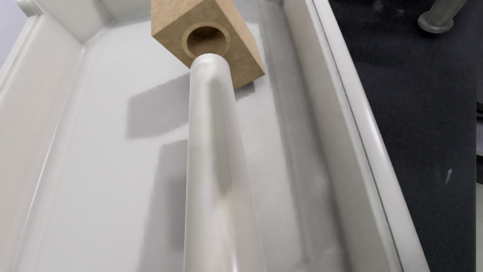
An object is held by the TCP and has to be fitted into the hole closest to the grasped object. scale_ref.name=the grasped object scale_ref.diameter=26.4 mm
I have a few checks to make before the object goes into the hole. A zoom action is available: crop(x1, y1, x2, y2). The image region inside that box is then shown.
crop(60, 0, 290, 230)
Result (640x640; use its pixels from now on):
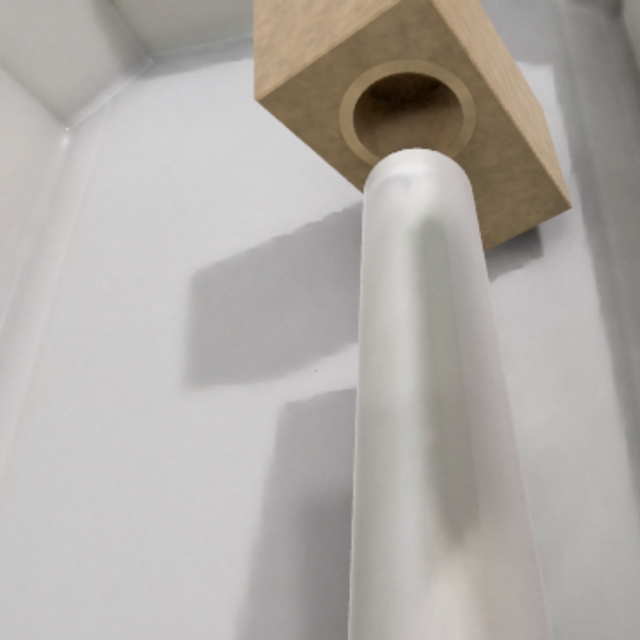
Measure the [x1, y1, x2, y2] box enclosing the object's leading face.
[363, 147, 472, 244]
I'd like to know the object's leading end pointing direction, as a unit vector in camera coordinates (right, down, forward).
[-0.13, -0.74, 0.66]
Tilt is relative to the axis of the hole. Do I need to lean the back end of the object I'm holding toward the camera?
No.
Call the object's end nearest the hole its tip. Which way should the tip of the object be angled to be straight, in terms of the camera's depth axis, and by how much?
Toward the camera, 15.0°
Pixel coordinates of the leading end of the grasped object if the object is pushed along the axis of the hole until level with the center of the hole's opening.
(410, 143)
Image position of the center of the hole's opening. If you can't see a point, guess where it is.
(409, 121)
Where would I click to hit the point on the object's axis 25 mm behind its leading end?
(423, 262)
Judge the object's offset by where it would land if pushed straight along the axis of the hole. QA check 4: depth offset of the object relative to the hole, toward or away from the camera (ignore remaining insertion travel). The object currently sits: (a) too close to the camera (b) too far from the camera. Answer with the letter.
b
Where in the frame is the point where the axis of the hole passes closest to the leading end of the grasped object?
(418, 178)
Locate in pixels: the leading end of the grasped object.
(419, 199)
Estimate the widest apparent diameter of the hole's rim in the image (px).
110 px
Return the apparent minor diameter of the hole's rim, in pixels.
91 px
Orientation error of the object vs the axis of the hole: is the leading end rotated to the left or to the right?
right
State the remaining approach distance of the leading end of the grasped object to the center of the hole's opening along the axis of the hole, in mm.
18.9 mm
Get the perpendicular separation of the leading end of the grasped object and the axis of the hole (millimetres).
6.8 mm
